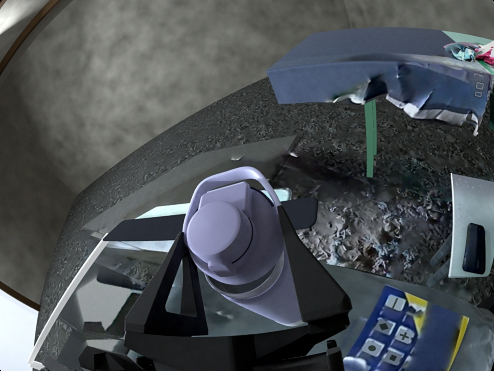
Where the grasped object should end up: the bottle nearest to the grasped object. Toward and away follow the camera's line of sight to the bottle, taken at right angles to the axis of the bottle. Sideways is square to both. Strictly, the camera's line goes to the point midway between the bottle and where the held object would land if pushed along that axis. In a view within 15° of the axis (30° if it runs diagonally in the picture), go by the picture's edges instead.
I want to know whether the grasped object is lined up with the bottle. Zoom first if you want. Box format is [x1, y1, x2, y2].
[160, 150, 330, 320]
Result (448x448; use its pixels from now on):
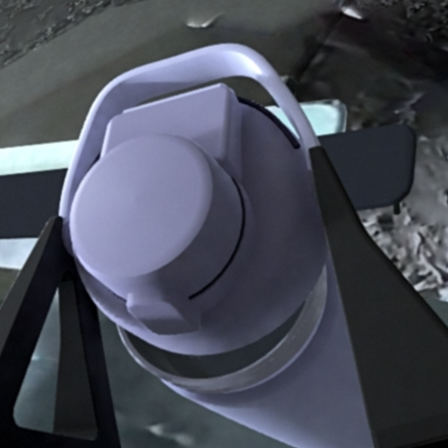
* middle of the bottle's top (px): [208, 277]
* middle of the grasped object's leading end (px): [211, 236]
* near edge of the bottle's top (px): [278, 352]
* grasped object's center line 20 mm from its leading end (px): [182, 205]
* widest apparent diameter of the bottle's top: 221 px
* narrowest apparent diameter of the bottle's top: 183 px
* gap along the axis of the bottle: 6.0 mm
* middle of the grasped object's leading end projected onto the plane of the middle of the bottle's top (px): [219, 245]
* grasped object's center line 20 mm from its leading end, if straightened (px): [180, 200]
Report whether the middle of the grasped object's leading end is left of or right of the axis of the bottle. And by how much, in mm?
8.7 mm right
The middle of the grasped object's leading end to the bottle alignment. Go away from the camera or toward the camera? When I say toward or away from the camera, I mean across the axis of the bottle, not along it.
toward
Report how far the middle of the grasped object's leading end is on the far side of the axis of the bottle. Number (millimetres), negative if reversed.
+5.7
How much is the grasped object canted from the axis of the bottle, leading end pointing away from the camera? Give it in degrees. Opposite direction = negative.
+5
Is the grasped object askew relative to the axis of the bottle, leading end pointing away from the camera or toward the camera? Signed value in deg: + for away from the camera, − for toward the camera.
+5
